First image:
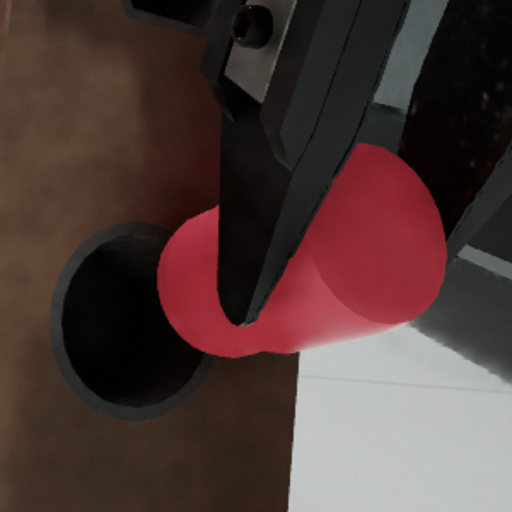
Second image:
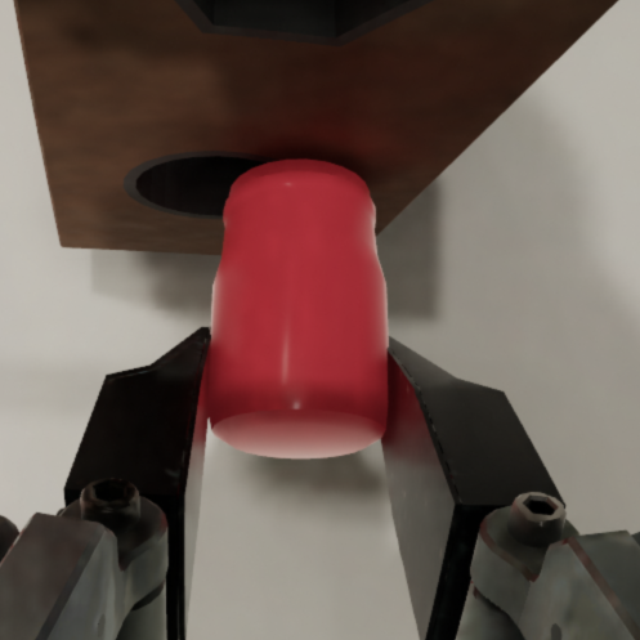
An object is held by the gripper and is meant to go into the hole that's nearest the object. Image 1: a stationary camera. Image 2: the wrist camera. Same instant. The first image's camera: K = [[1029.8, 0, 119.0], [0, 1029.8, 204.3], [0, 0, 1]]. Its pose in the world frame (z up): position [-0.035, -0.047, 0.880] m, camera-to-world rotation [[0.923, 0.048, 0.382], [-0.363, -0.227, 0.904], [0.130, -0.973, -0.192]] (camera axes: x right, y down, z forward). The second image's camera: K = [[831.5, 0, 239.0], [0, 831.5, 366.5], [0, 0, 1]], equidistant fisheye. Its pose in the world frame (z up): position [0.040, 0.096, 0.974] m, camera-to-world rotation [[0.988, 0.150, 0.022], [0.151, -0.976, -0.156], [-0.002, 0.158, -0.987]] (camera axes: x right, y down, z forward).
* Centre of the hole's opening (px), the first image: (138, 320)
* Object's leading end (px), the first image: (216, 286)
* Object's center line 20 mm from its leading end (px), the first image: (287, 262)
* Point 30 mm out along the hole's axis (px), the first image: (246, 324)
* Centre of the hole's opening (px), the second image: (218, 188)
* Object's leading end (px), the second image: (299, 197)
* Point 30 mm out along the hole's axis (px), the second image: (214, 358)
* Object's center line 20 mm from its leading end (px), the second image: (299, 306)
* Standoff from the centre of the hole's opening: 3.3 mm
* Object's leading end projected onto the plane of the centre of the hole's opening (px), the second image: (299, 179)
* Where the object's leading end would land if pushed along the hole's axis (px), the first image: (205, 287)

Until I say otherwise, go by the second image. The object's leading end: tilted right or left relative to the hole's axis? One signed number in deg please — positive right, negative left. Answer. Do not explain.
0

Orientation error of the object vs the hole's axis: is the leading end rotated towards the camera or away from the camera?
Away

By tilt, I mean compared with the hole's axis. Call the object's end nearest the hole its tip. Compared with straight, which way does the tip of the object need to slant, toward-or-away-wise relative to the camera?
Toward the camera

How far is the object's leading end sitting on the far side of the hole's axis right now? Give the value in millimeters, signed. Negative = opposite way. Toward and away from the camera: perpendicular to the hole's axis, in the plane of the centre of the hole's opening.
-5.0

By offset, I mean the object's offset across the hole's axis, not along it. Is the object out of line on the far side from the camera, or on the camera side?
On the camera side, 5.0 mm.

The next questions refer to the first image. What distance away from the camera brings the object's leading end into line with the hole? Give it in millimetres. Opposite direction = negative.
-13.5

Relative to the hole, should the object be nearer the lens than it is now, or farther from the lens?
Nearer
